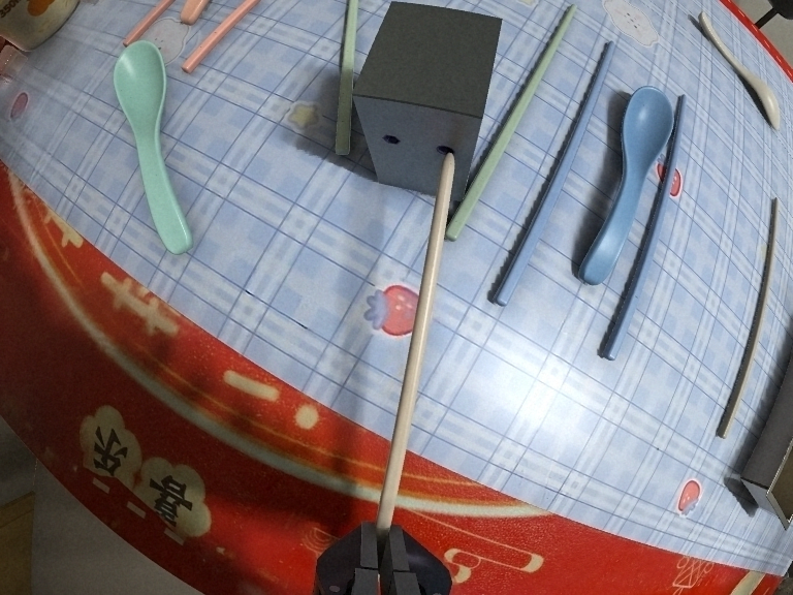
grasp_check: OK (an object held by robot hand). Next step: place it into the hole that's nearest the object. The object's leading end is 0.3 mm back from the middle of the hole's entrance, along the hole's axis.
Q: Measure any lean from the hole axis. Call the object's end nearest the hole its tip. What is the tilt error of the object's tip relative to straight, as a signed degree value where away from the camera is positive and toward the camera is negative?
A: -7°
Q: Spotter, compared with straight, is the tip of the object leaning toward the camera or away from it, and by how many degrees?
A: Toward the camera, 7°
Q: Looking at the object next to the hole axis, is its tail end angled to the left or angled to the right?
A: Right
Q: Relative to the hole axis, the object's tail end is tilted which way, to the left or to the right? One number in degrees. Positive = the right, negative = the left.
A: 5
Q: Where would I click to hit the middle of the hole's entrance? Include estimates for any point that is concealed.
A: (445, 150)
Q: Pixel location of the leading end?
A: (450, 152)
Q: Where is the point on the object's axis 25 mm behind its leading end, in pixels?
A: (440, 214)
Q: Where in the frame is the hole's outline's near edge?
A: (446, 146)
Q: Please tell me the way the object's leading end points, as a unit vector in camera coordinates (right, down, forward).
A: [0.17, -0.98, -0.04]
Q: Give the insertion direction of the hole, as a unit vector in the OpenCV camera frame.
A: [0.26, -0.96, 0.08]
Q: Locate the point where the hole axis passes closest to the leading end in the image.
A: (445, 151)
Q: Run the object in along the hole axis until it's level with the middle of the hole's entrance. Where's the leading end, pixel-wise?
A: (450, 152)
